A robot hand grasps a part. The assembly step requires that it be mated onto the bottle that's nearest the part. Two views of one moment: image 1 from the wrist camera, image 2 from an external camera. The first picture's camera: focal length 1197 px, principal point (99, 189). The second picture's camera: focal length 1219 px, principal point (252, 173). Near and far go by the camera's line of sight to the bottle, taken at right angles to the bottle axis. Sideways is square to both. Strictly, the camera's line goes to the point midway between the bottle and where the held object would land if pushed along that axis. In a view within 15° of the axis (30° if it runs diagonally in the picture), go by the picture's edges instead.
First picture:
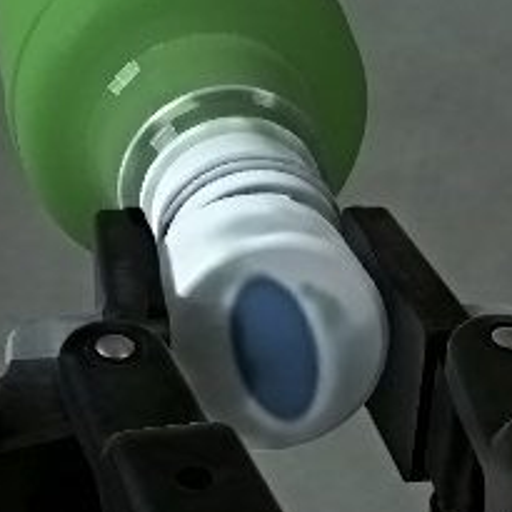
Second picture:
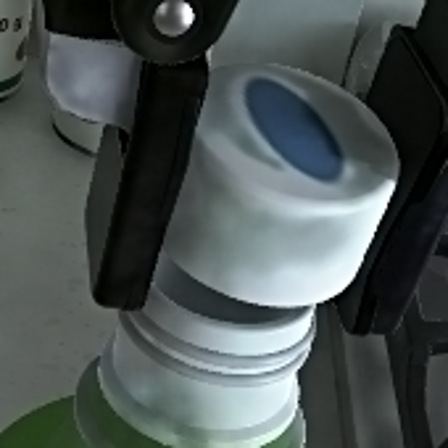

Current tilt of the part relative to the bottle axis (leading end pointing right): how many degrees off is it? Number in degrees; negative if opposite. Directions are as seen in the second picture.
-6
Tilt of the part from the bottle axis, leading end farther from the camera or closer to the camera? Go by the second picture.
Farther
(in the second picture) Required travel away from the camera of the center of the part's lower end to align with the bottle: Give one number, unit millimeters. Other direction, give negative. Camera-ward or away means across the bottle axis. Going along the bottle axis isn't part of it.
-2.2
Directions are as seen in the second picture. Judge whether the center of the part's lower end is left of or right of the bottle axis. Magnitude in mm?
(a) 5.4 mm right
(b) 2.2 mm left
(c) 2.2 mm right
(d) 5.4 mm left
c
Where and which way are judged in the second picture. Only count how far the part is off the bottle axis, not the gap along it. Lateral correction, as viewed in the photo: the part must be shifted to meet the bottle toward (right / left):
Left
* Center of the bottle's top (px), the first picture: (258, 263)
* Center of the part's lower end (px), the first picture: (249, 297)
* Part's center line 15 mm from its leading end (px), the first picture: (271, 343)
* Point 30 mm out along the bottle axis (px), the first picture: (317, 389)
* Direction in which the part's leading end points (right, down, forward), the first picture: [-0.07, -0.30, 0.95]
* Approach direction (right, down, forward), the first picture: [-0.12, -0.45, 0.88]
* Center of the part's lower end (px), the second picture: (254, 225)
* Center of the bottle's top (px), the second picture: (226, 271)
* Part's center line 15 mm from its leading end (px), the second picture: (288, 139)
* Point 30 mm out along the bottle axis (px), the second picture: (273, 73)
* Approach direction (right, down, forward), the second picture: [-0.21, 0.85, 0.48]
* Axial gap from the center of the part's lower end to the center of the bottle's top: 6.7 mm
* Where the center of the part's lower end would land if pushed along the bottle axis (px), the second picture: (244, 266)
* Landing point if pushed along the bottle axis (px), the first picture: (238, 272)
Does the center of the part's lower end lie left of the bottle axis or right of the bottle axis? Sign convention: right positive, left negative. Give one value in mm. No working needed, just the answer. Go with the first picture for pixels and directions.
-3.1
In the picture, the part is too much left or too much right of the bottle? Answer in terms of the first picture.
Too much left
